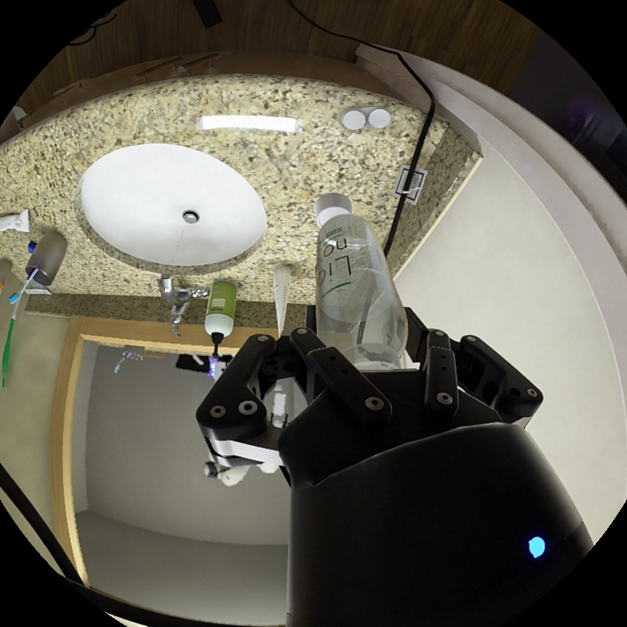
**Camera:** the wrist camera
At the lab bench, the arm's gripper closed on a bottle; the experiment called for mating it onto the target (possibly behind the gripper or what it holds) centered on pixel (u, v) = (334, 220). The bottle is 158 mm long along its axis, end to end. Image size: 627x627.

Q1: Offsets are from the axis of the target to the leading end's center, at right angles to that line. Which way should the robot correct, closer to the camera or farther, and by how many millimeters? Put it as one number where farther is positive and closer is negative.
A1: -16.4 mm

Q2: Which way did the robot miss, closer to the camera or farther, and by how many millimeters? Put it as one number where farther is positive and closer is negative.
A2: +16.4 mm

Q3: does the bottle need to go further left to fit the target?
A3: yes

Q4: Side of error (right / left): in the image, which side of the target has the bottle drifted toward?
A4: Right

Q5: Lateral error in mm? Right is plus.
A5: 8.6 mm

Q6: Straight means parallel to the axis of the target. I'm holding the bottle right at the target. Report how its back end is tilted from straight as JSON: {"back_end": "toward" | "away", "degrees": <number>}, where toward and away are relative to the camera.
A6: {"back_end": "toward", "degrees": 15}

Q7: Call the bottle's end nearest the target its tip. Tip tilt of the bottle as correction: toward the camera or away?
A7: As correction, the tip should be tilted 15° toward the camera.
